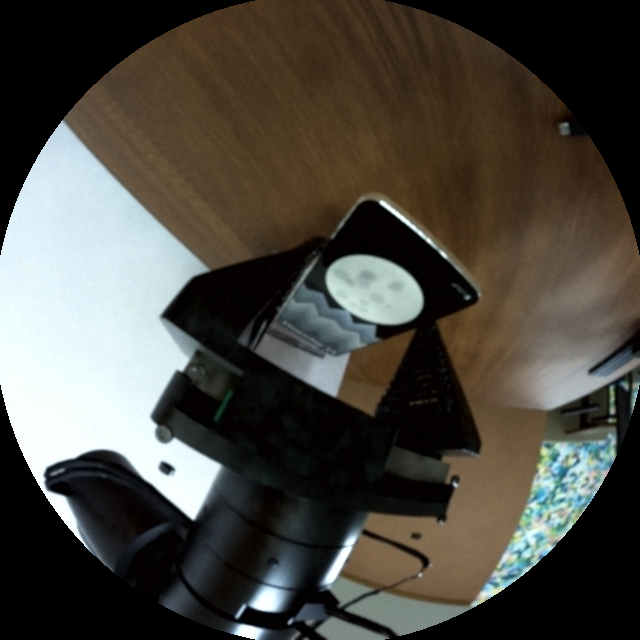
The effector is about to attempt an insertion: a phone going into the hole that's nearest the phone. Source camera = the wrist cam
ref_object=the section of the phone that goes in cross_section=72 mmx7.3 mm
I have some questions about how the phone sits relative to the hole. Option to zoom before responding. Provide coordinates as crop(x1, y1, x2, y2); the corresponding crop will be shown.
crop(170, 140, 450, 420)
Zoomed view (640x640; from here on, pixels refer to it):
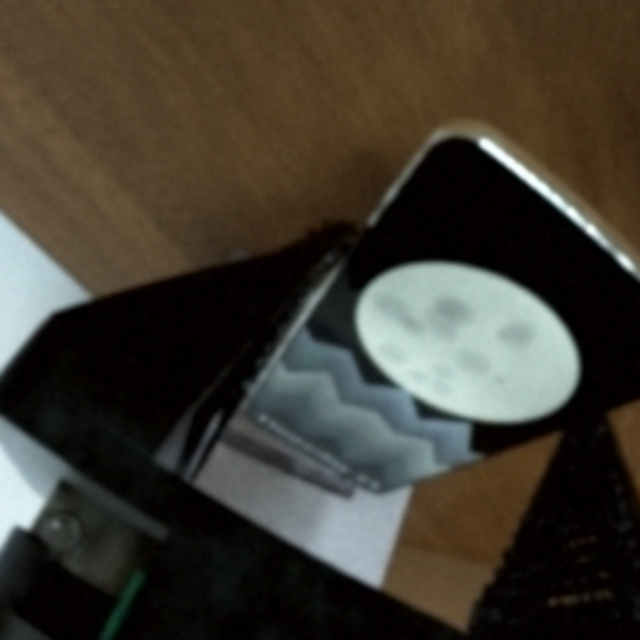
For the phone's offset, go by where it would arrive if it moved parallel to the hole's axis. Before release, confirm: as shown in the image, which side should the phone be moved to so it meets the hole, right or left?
Left
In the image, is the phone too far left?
No
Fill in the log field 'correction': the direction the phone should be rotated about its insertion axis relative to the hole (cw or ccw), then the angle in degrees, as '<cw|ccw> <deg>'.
ccw 6
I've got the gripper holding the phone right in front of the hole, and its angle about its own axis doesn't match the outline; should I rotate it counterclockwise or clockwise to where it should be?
Rotate it 6° counterclockwise.
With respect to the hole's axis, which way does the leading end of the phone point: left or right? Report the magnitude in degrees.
left, 2°
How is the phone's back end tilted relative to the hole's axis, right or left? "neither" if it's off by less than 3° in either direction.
neither
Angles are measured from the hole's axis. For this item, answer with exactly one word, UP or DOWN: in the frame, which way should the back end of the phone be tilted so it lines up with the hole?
DOWN
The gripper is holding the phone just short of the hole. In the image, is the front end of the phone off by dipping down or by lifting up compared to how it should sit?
down
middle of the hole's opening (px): [288, 464]
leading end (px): [311, 451]
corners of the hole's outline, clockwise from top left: [224, 425], [357, 485], [351, 501], [217, 441]
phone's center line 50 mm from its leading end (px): [357, 419]
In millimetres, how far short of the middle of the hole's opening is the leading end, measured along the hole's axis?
Can't tell exactly at this size: about 22 to 49 mm. A closer look would help.
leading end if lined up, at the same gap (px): [306, 453]
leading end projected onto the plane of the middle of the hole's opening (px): [293, 462]
